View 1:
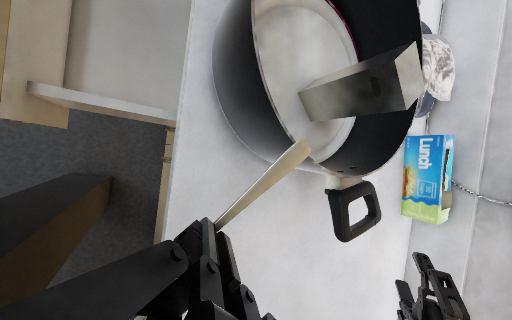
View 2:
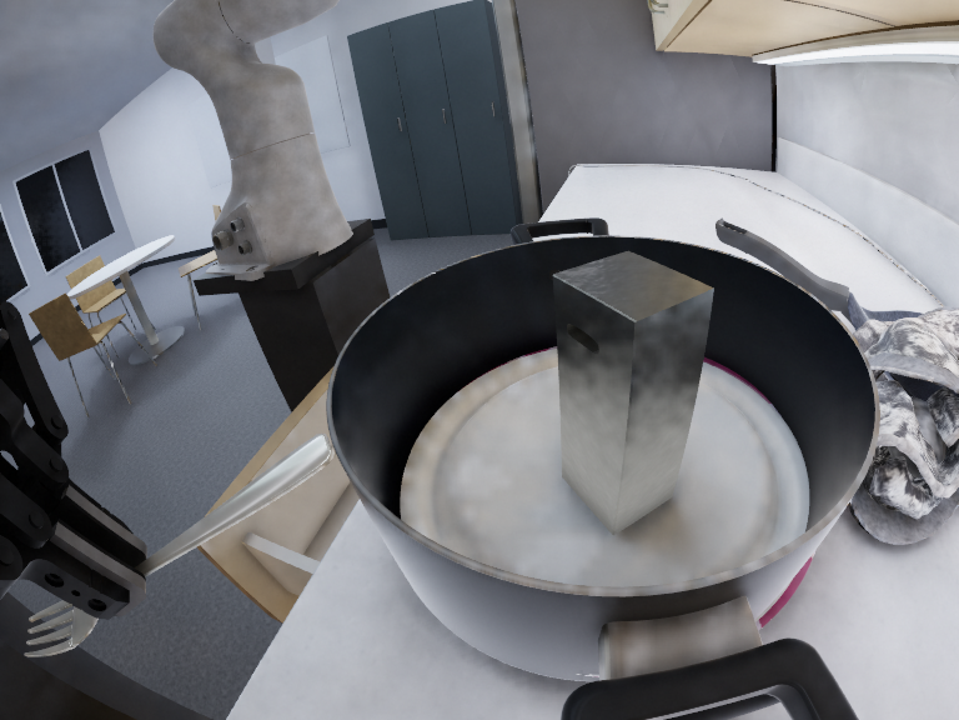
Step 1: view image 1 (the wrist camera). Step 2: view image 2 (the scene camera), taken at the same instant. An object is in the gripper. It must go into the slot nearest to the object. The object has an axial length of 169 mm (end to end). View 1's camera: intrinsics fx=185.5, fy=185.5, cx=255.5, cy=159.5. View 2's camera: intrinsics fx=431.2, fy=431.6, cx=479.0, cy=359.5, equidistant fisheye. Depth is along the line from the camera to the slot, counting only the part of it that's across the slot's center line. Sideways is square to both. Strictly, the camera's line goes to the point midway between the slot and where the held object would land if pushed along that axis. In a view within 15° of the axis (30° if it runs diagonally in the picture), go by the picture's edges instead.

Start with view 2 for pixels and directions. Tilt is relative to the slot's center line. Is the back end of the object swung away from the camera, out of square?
Yes

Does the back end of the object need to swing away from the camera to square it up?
No

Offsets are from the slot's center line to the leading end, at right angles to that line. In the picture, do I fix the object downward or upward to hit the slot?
Fix it upward in the picture.

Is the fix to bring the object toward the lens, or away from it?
Toward the lens, 3.6 mm.

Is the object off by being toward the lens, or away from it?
Away from the lens, 3.6 mm.

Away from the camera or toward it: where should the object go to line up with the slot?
Toward it

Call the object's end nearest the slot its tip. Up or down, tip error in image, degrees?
Up 12°
